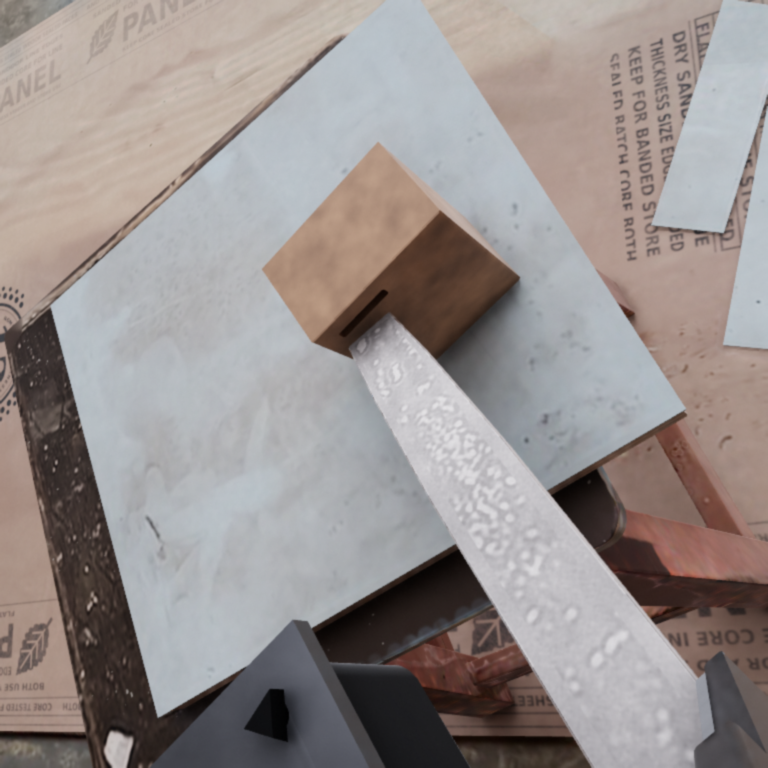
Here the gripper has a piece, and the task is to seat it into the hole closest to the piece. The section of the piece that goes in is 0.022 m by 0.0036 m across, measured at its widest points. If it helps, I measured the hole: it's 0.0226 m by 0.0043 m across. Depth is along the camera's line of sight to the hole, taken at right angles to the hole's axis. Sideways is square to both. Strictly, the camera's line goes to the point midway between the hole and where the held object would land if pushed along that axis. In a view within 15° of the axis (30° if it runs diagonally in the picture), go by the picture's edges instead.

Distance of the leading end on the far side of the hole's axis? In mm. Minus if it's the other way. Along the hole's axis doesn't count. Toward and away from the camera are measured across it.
7
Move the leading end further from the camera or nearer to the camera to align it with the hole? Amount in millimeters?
Nearer, 7 mm
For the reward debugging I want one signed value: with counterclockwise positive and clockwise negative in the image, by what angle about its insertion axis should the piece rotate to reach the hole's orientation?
9.4°
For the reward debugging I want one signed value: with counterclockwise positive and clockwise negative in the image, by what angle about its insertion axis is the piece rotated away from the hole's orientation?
-9.4°
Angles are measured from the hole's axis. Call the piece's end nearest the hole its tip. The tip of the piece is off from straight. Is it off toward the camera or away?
away
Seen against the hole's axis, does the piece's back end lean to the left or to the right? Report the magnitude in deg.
Left, 0.6°
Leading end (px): (370, 332)
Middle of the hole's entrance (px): (363, 313)
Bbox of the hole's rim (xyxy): [338, 288, 389, 337]
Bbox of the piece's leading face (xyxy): [347, 311, 394, 352]
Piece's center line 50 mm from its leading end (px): (427, 411)
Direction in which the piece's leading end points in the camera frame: [-0.36, -0.54, 0.76]
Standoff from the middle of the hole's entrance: 3 mm
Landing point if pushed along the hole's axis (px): (366, 325)
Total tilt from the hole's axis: 21.0°
